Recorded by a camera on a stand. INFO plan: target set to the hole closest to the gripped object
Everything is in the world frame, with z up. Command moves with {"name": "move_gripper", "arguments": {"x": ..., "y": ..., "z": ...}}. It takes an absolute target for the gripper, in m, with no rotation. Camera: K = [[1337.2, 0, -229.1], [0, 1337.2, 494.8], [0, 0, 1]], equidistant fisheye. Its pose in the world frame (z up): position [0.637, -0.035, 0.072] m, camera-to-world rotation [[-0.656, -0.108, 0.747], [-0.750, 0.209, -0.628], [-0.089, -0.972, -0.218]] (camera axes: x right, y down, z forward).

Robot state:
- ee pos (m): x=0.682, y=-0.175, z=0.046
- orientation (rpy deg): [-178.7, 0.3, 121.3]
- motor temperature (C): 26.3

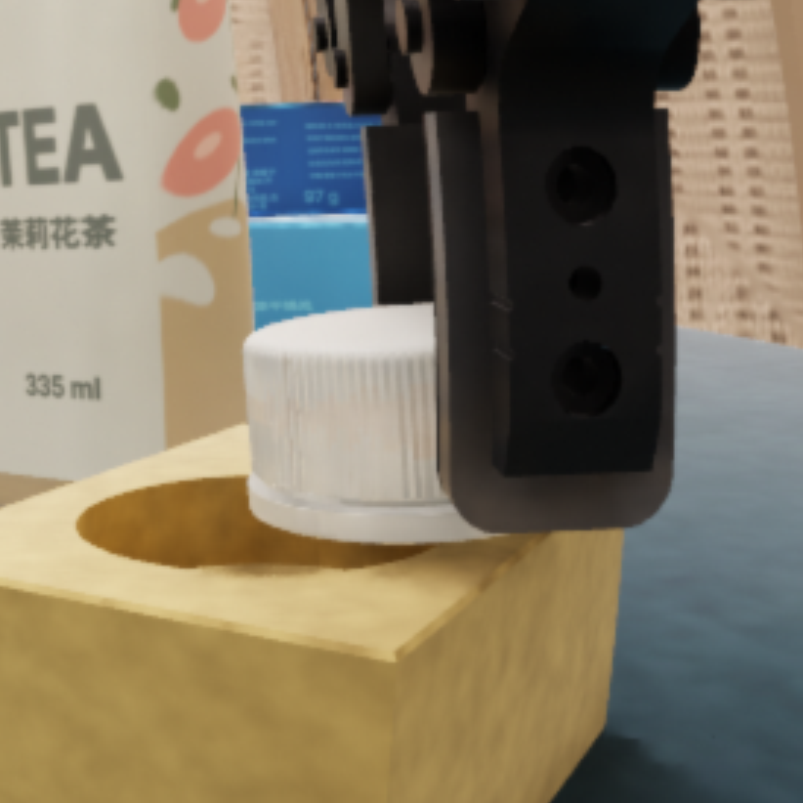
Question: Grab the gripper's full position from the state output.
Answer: x=0.682, y=-0.175, z=0.046
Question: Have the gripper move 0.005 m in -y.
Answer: {"name": "move_gripper", "arguments": {"x": 0.682, "y": -0.180, "z": 0.046}}
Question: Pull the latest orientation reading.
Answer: [-178.7, 0.3, 121.3]
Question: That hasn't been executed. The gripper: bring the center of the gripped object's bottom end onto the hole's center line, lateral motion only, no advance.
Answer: {"name": "move_gripper", "arguments": {"x": 0.695, "y": -0.163, "z": 0.046}}
